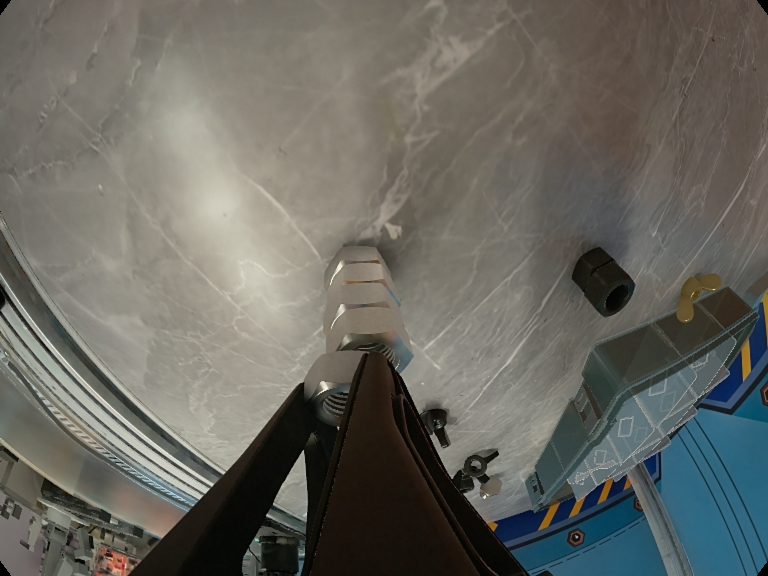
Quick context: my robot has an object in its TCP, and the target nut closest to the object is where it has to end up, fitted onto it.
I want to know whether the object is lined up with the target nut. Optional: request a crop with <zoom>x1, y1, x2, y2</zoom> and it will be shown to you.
<zoom>260, 260, 460, 460</zoom>
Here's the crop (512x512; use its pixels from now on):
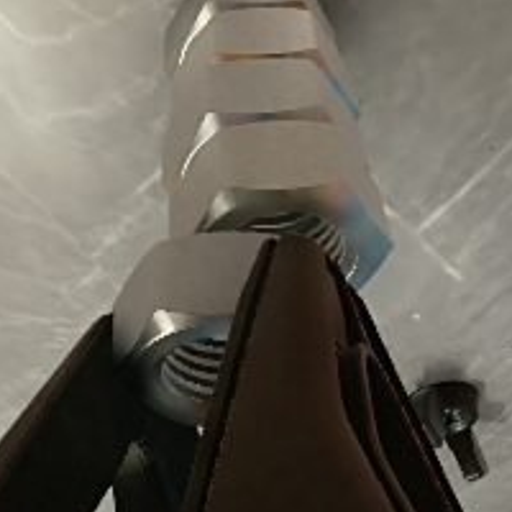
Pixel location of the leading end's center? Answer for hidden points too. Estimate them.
[224, 295]
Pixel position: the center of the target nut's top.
[282, 263]
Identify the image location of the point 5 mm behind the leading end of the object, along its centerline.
[226, 329]
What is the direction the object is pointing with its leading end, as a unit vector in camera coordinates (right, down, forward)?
[-0.12, -0.59, 0.80]
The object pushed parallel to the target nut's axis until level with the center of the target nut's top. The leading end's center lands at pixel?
[223, 286]
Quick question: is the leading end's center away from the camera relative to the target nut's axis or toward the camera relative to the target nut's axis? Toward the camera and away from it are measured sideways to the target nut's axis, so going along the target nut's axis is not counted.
Away
